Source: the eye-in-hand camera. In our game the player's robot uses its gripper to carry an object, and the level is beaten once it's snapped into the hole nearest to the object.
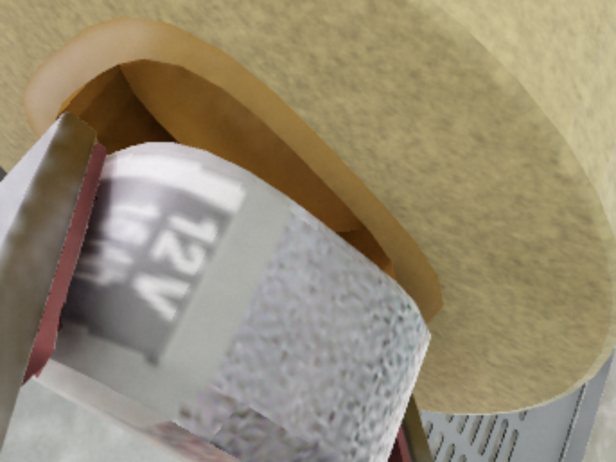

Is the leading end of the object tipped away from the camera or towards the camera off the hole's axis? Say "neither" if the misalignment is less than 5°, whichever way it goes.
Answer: towards

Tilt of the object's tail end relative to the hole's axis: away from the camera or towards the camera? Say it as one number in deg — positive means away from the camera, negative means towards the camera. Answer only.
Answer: 7

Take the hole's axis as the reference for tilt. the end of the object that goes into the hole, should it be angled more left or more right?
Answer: right

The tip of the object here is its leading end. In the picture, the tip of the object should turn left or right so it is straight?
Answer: right

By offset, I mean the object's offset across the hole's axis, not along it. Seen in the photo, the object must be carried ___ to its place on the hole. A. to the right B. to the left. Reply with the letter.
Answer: B

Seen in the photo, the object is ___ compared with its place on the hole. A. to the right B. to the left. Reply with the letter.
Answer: A

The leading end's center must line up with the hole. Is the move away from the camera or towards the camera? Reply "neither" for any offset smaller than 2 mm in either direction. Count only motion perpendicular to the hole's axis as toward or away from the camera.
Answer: away

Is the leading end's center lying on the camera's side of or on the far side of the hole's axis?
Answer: camera's side
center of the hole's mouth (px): [214, 205]
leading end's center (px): [249, 247]
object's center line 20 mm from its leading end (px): [188, 366]
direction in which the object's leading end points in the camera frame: [0.43, -0.81, 0.41]
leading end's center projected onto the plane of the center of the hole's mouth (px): [262, 225]
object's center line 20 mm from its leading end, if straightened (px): [180, 358]
